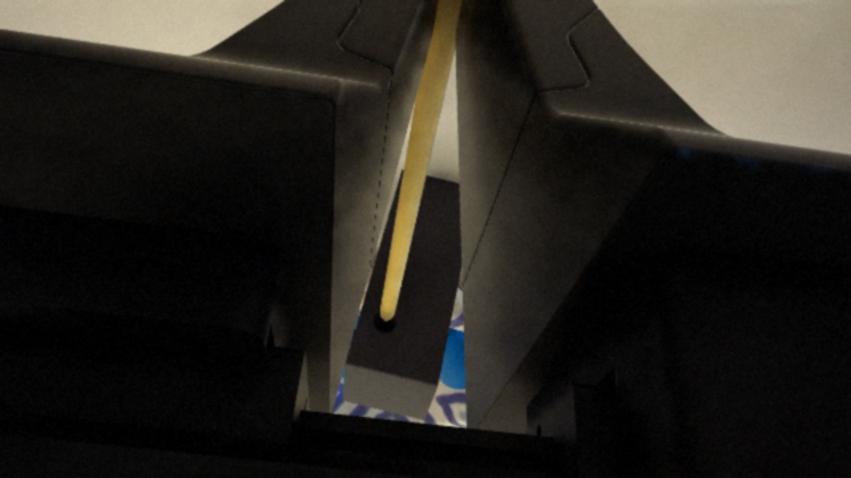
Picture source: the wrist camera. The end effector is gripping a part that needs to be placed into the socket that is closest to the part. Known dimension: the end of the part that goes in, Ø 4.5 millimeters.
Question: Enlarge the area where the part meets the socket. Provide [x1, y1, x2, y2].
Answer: [320, 260, 460, 400]
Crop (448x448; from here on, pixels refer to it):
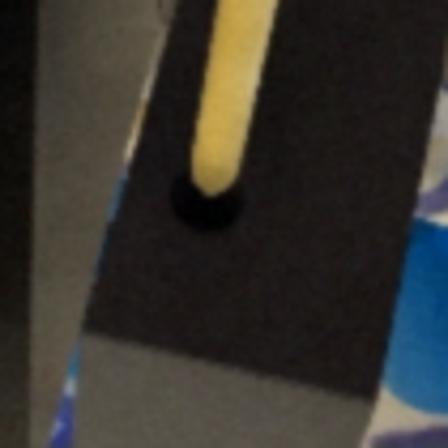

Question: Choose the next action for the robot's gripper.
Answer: Swing the part's rear end 5 degrees away from the camera, pivoting on its leading end. Then push it straight in.
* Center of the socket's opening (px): (207, 197)
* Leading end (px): (210, 187)
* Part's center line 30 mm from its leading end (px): (236, 57)
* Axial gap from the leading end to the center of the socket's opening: 1.1 mm
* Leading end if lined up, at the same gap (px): (208, 192)
